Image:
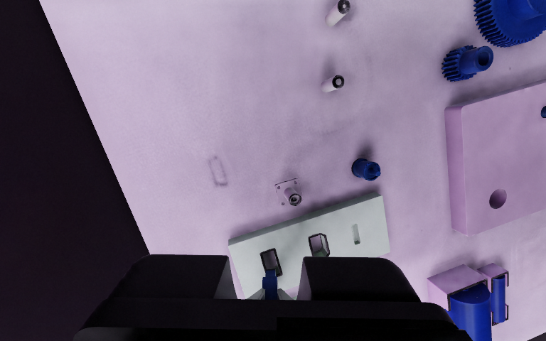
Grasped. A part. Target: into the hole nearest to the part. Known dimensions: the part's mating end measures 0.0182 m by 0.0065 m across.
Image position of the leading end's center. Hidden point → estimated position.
[271, 280]
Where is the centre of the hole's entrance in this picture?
[271, 264]
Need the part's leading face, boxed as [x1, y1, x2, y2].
[265, 268, 277, 291]
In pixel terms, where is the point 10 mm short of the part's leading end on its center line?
[271, 291]
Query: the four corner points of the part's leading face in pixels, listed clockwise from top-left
[265, 269], [275, 268], [277, 290], [268, 291]
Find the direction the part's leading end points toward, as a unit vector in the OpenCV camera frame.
[0.02, -0.28, 0.96]
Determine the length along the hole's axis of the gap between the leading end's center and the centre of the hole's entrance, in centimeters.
0.51
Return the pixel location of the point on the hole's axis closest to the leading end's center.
[272, 268]
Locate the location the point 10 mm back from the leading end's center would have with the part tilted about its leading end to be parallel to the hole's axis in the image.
[274, 290]
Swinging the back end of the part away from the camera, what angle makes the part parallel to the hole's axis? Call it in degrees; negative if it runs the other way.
-1.2
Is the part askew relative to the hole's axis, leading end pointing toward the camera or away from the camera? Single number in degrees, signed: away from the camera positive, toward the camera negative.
-1.2
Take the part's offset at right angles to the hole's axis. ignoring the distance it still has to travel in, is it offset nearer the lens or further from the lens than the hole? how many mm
further from the lens, 8.5 mm
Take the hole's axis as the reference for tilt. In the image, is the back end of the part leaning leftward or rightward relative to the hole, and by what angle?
Leftward, 12.5°
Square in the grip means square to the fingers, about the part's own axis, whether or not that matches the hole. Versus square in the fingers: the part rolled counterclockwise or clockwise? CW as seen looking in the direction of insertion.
counterclockwise
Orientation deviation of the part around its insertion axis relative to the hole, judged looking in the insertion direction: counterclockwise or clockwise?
clockwise
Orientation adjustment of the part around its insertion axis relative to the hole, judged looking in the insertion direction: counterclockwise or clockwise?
counterclockwise
